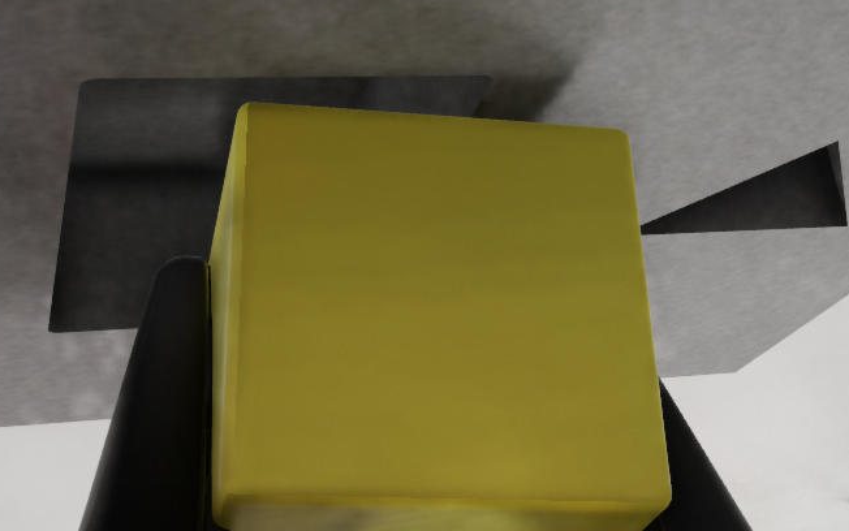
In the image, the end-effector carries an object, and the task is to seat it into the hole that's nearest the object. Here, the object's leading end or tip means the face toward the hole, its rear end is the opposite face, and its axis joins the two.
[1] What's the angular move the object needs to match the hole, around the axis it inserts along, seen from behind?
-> 2 degrees clockwise

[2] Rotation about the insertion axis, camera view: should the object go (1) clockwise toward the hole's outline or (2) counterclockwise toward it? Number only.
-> 1

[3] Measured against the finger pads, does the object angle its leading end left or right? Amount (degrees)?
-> 0°

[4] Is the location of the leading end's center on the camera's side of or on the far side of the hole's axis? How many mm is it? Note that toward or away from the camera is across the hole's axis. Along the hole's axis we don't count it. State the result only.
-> far side, 2 mm

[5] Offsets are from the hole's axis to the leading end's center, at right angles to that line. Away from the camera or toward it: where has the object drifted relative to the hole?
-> Away from it

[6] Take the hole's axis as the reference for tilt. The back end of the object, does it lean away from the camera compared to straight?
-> No

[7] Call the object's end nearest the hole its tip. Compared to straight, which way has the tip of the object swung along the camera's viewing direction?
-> Away from the camera

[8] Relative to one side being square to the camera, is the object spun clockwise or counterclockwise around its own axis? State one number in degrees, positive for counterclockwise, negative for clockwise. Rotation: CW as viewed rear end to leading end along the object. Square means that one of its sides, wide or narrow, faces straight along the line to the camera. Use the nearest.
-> -10

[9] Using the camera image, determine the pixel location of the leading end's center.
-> (375, 274)

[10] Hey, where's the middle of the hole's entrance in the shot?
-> (239, 223)

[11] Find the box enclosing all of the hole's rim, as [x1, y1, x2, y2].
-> [47, 75, 497, 333]

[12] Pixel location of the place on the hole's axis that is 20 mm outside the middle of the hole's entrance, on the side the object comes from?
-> (257, 451)

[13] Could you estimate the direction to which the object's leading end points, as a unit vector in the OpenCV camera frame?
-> [-0.05, -0.82, 0.56]

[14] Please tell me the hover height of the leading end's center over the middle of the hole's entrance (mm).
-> 5 mm

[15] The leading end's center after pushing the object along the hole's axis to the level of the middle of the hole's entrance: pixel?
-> (368, 217)
